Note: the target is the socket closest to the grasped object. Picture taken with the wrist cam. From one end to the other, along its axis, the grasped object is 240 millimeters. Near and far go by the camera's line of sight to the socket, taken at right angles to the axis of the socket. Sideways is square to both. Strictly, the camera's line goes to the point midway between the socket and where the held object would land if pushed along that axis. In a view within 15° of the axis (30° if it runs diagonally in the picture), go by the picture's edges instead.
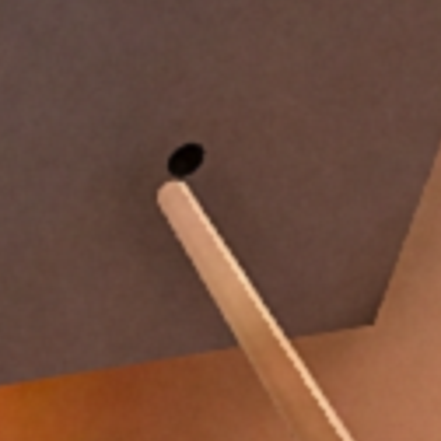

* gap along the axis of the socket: 4.4 mm
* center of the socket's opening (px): x=186, y=160
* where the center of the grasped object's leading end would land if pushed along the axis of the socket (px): x=154, y=169
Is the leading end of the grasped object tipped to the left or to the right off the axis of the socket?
right
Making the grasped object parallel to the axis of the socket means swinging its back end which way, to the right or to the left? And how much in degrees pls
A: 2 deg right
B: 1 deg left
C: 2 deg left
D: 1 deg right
A
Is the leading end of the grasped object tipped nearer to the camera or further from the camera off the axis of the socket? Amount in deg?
further, 12 deg
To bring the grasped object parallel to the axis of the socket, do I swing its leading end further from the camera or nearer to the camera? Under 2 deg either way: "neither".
nearer
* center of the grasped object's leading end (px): x=173, y=195
